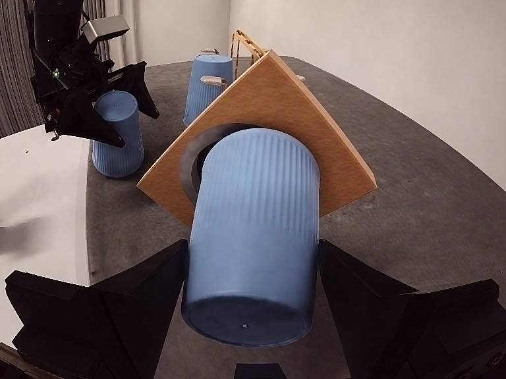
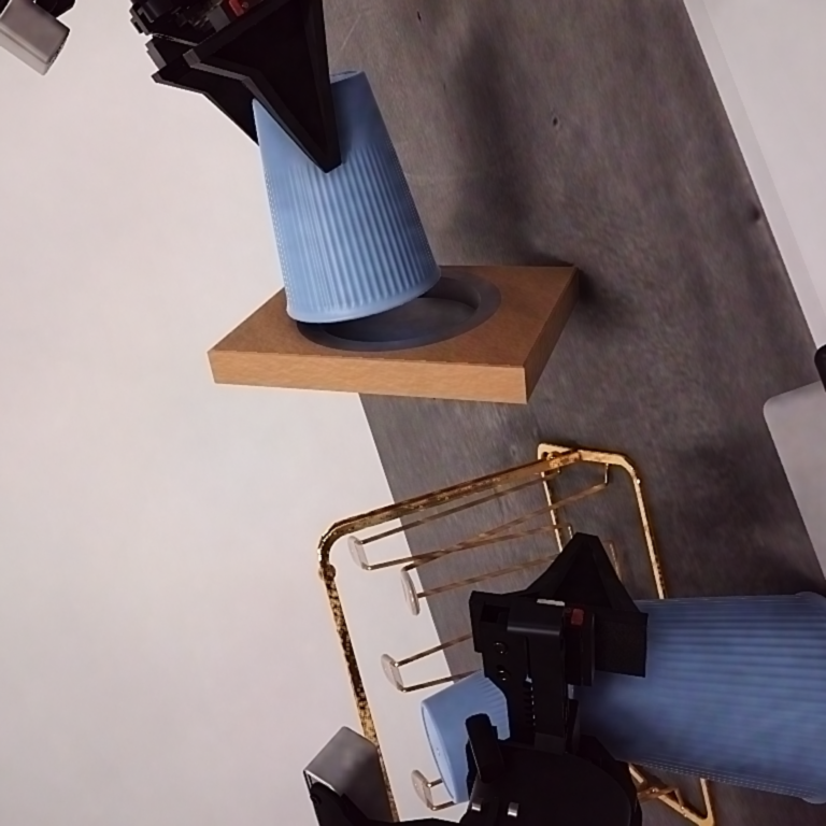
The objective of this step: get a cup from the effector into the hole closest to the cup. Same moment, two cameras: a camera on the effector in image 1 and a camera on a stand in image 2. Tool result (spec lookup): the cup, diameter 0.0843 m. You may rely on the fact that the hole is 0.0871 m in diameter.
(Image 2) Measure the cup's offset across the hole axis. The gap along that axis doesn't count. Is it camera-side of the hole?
No.

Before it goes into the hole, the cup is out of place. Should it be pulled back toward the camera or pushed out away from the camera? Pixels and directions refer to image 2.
Pulled back

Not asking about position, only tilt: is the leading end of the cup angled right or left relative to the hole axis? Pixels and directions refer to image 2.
Right

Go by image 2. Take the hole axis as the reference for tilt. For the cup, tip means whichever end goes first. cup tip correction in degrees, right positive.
-6

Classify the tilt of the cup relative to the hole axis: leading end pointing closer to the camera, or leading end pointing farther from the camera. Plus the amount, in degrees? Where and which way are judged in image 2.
Closer, 3°

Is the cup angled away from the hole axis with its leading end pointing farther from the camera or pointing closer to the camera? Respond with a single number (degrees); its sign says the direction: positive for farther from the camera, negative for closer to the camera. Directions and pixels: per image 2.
-3
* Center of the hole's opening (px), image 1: (244, 186)
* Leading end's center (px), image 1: (260, 182)
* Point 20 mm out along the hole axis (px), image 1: (239, 204)
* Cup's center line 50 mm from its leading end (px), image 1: (255, 233)
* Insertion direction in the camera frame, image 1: [0.17, -0.65, 0.74]
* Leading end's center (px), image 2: (364, 291)
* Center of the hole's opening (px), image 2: (398, 306)
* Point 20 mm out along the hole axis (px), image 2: (393, 270)
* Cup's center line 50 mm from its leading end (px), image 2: (339, 199)
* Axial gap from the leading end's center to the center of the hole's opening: 8 mm
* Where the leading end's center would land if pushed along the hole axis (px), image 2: (366, 305)
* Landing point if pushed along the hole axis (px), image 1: (262, 175)

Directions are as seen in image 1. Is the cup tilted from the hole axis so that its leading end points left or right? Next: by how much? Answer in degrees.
Left, 4°

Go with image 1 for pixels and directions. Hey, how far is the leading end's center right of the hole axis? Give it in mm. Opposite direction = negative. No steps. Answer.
10

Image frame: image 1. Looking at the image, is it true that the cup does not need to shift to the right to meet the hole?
Yes
